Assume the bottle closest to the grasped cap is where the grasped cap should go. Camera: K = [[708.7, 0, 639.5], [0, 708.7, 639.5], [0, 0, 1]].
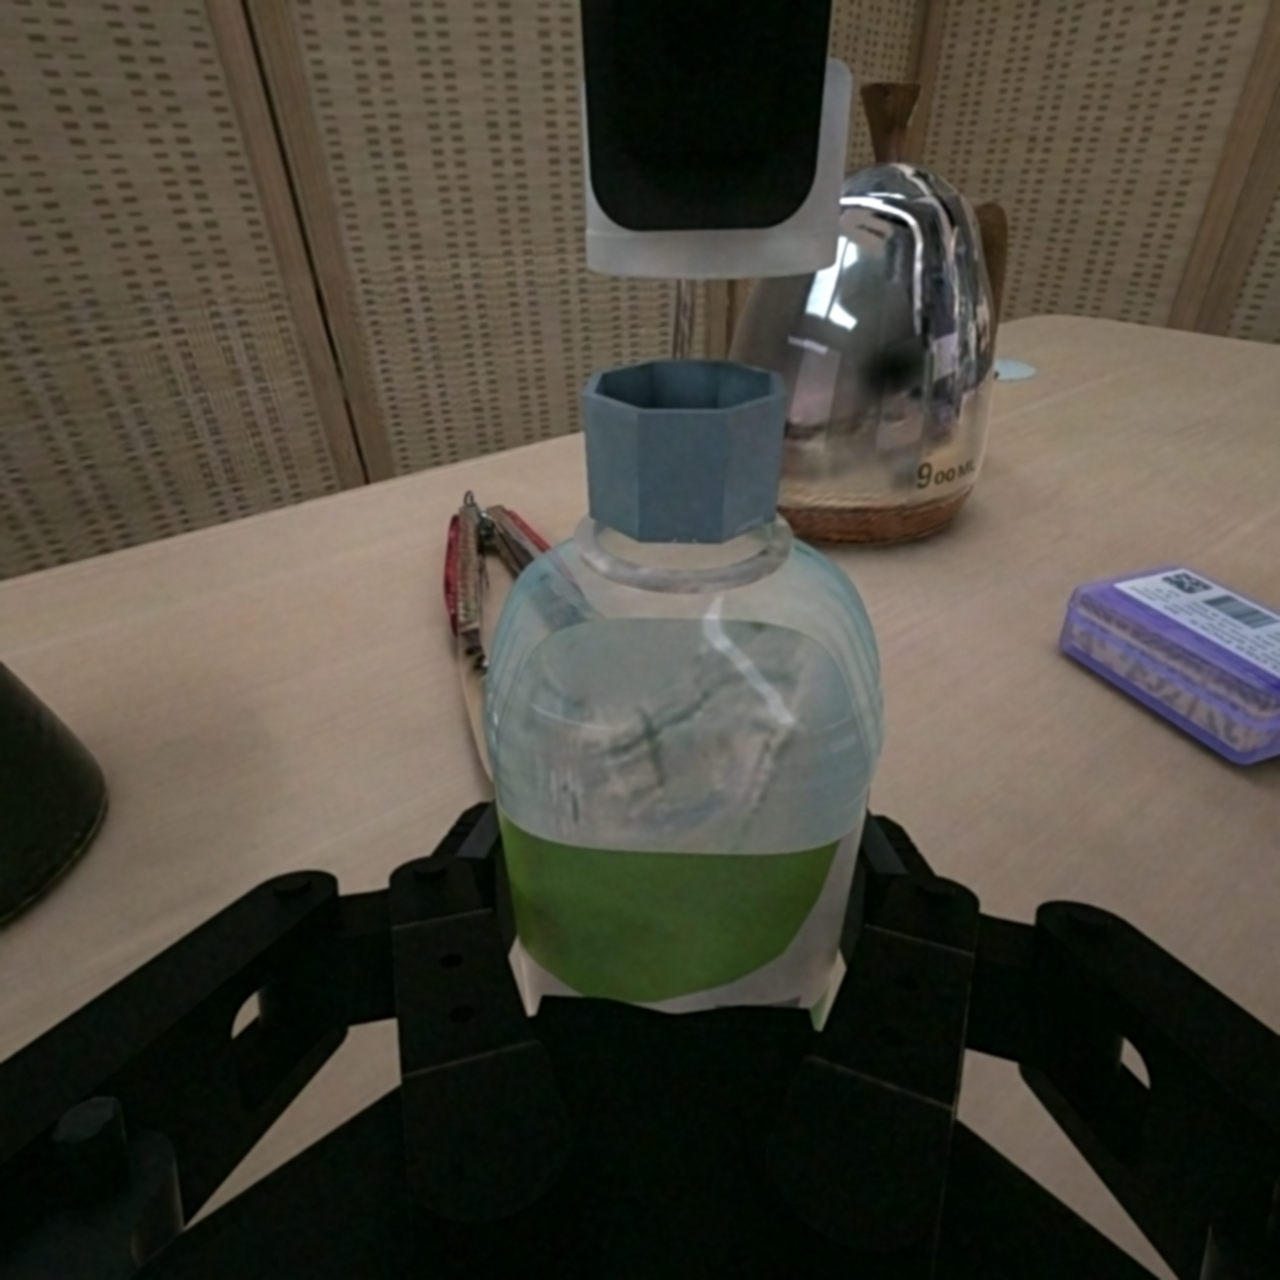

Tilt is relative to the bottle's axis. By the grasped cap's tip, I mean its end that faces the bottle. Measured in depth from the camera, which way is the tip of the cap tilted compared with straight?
Toward the camera

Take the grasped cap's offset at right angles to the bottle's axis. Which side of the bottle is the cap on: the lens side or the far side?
the far side

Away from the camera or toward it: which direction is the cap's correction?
Toward the camera.

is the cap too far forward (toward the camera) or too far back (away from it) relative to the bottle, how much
too far back, 8.8 mm

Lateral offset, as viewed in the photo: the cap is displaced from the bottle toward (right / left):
Right
